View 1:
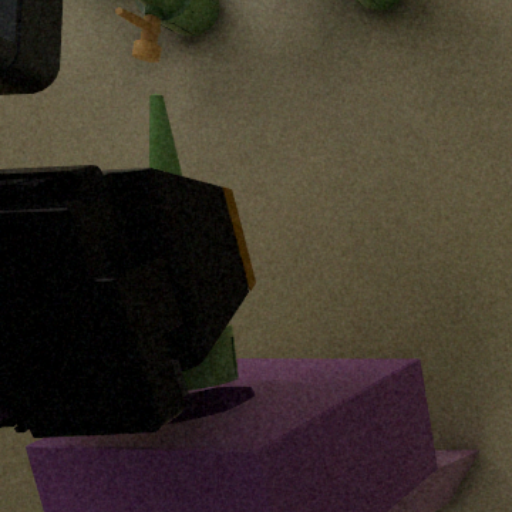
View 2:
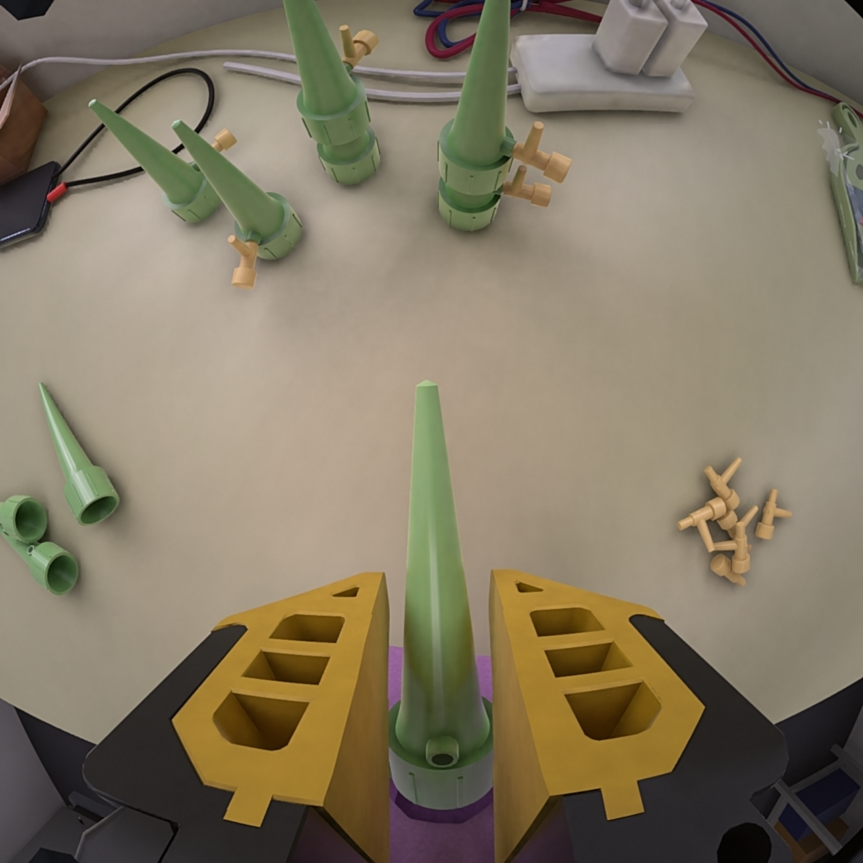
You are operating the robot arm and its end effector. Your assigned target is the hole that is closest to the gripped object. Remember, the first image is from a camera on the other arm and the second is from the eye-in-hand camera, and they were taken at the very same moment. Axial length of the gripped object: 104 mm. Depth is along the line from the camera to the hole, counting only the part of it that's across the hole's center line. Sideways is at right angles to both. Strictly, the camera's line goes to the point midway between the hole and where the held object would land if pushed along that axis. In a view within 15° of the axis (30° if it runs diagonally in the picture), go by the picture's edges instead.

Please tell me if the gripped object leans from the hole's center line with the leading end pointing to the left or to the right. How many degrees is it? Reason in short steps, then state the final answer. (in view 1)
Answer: Leading end at (190, 384)
50 mm back along its center line: (174, 246)
If it were straight, that would be at (158, 248)
The difference has a component of 15.8 px to the right
At about 3.49 px/mm, that's 15.8 / 3.49 = 4.5 mm
Its rear end leans asin(4.5 / 50) = 5° that way, so its leading end points to the left
So: Left, 5 degrees
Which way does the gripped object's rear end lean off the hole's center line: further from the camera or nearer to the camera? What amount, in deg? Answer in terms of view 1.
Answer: Further, 6 degrees
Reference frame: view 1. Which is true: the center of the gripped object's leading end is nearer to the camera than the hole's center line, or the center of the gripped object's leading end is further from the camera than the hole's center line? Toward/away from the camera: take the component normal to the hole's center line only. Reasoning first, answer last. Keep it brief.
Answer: View 1: leading end at (190, 384), hole at (198, 404)
View 2: leading end at (444, 767), hole at (443, 772)
Let g be the gap along the axis, d the offset away from view 1's camera, and s the offset to the right in view 1
s ≈ -1.2 mm
In view 1 it looks 7.6 mm out along the axis: 0.96 g + 0.27 d = 7.6
In view 2 it looks 1.3 mm out along the axis: 0.44 g + 0.74 d + 0.51 s = 1.3
Solving: g = 8.6 mm, d = -2.5 mm
So: Nearer
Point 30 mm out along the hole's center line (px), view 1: (180, 325)
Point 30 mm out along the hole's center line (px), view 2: (439, 722)
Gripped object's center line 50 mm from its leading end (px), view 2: (439, 636)
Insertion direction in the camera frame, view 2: [0.05, 0.94, 0.33]
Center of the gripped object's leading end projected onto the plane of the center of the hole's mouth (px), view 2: (445, 779)
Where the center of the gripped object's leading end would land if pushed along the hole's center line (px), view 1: (195, 406)
